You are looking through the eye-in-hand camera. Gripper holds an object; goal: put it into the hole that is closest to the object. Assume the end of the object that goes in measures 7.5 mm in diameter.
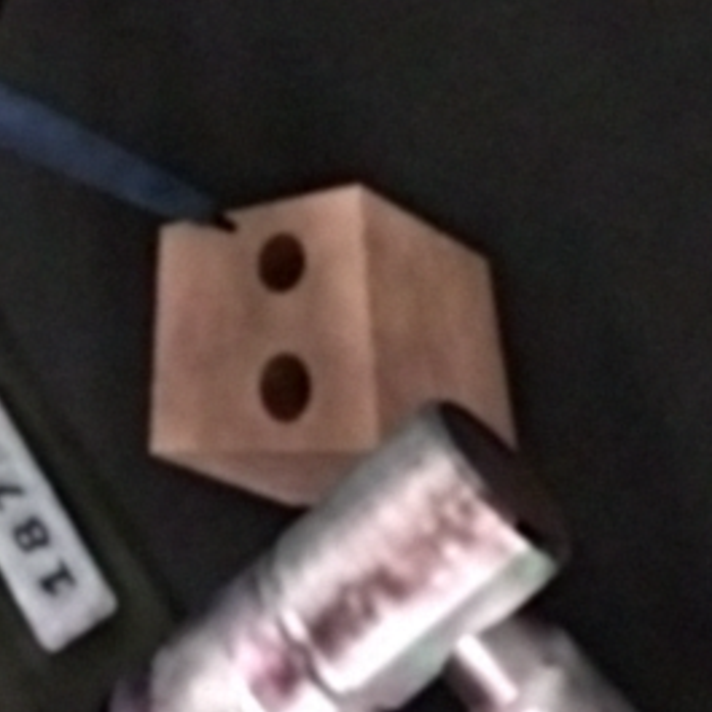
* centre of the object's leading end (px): (233,228)
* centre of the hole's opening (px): (281,262)
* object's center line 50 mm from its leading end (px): (51,139)
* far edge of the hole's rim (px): (259,251)
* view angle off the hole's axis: 41°
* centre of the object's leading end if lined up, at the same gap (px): (243,243)
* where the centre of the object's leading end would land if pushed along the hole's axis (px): (269,247)
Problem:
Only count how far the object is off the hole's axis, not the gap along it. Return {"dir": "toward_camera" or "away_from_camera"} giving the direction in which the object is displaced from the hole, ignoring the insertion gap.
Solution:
{"dir": "away_from_camera"}
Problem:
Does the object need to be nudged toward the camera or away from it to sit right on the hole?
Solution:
Toward it
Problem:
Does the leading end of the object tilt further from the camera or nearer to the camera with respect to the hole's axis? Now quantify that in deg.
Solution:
further, 1°
